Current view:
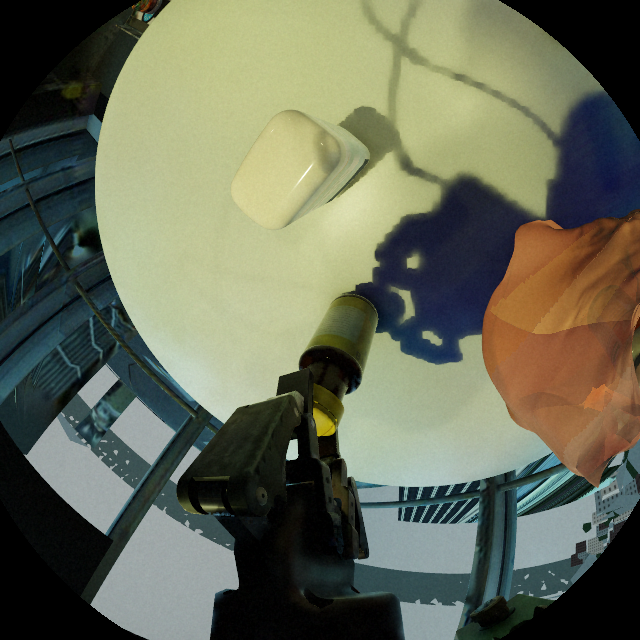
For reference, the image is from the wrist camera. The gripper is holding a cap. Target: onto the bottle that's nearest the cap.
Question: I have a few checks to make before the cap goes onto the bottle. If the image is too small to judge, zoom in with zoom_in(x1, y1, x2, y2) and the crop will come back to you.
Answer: zoom_in(280, 350, 380, 450)
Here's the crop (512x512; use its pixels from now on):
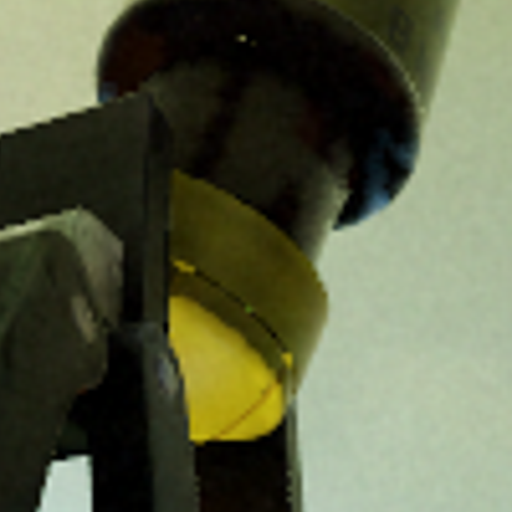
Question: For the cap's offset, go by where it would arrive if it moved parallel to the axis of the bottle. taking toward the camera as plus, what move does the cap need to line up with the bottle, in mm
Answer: -2 mm
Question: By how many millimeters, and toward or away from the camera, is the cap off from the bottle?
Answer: 2 mm toward the camera.
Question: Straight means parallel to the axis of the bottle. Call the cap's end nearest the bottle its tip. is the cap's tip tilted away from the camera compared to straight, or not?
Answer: no
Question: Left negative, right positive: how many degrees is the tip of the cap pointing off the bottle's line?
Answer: 5°
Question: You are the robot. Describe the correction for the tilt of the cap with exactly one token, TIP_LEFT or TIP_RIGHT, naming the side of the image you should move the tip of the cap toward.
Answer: TIP_LEFT
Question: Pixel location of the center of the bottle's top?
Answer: [194, 251]
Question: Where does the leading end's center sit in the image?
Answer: [188, 262]
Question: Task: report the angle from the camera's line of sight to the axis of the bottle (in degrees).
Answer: 57 deg
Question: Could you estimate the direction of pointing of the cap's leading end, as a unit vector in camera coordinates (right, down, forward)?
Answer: [0.42, -0.58, 0.70]
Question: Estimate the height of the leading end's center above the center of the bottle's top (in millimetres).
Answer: 3 mm
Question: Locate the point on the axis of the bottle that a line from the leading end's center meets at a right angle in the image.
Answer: [186, 270]
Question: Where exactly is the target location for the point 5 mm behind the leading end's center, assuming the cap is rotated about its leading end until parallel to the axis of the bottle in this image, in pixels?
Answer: [175, 292]
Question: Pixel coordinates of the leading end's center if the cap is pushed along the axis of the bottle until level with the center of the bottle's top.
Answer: [196, 244]
